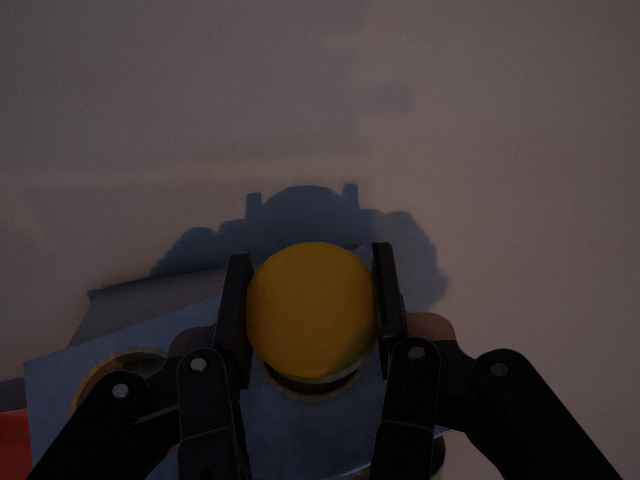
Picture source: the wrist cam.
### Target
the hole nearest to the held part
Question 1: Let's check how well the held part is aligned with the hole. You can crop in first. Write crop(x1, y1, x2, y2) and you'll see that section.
crop(150, 160, 440, 450)
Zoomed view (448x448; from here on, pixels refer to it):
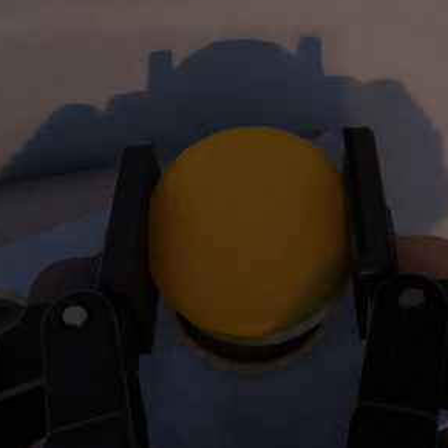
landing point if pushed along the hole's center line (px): (258, 298)
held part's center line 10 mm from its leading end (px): (252, 232)
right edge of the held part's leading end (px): (355, 236)
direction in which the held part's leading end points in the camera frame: [0.08, 0.39, 0.92]
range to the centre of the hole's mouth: 20.7 cm
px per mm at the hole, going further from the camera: 3.7

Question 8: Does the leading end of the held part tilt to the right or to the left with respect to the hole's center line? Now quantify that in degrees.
right, 4°

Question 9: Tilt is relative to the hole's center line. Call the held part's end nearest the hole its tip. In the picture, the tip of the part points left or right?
right
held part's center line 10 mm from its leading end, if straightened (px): (255, 227)
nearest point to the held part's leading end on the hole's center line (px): (247, 222)

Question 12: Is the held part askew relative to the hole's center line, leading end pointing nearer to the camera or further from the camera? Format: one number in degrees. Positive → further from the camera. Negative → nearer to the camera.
5

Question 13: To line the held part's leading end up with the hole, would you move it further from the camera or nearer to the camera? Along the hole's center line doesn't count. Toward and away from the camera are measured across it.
further

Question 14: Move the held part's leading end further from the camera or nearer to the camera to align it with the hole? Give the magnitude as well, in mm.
further, 5.1 mm
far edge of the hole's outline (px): (246, 203)

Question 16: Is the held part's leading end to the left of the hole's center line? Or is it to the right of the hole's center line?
right

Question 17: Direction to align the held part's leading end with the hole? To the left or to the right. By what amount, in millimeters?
left, 1.7 mm
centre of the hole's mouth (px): (251, 279)
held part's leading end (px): (256, 244)
